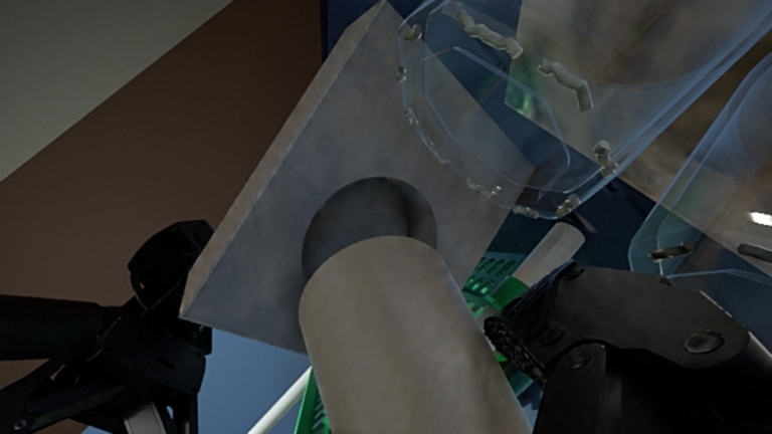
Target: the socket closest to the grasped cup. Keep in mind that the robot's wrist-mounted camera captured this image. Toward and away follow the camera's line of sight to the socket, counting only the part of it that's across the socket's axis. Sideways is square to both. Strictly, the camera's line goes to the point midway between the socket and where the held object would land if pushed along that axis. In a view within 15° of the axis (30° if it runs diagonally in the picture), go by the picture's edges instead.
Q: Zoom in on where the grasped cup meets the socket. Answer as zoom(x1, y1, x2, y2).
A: zoom(110, 34, 510, 434)
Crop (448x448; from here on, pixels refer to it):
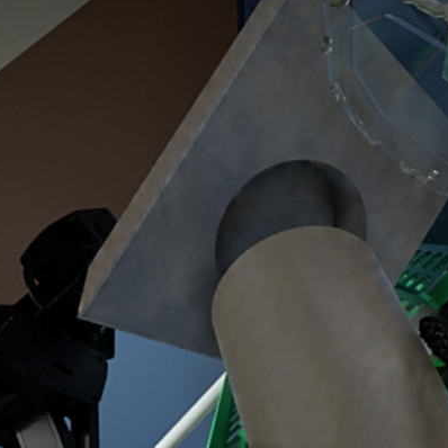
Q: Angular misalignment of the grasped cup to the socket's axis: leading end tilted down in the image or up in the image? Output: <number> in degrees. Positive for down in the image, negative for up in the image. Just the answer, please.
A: -14
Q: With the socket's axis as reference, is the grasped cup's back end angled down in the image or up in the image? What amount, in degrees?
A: 14° down
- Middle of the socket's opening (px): [298, 242]
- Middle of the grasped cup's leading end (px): [301, 301]
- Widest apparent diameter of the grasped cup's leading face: 177 px
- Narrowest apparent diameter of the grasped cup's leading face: 129 px
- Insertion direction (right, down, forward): [-0.44, -0.24, 0.86]
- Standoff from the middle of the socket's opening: 19.3 mm
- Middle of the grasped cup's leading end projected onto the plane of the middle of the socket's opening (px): [284, 281]
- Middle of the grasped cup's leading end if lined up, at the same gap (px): [317, 257]
